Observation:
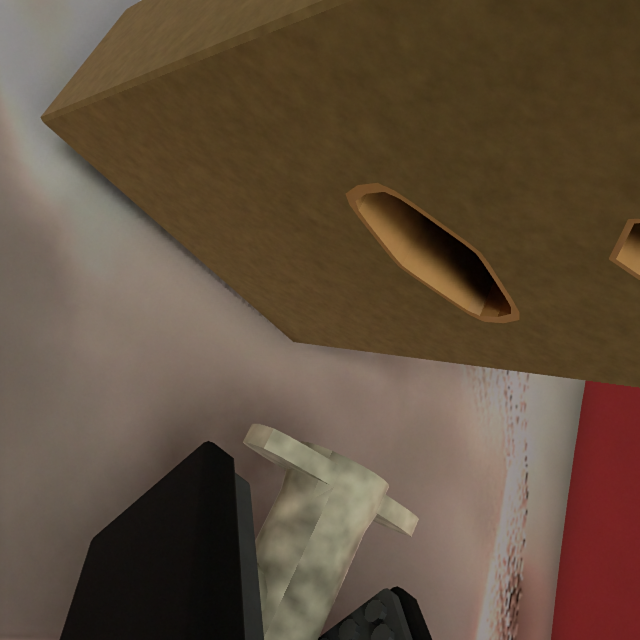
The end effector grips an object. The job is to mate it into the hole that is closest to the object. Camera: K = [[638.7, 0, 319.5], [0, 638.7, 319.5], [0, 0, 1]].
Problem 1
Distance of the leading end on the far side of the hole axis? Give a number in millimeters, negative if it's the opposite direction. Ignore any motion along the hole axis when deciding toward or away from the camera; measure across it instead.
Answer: 6.9

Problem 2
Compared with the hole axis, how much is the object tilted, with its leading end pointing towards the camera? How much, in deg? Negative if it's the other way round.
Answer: 1.5
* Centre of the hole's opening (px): [436, 259]
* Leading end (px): [343, 464]
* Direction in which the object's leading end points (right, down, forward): [0.44, -0.84, 0.32]
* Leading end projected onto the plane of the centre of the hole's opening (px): [428, 277]
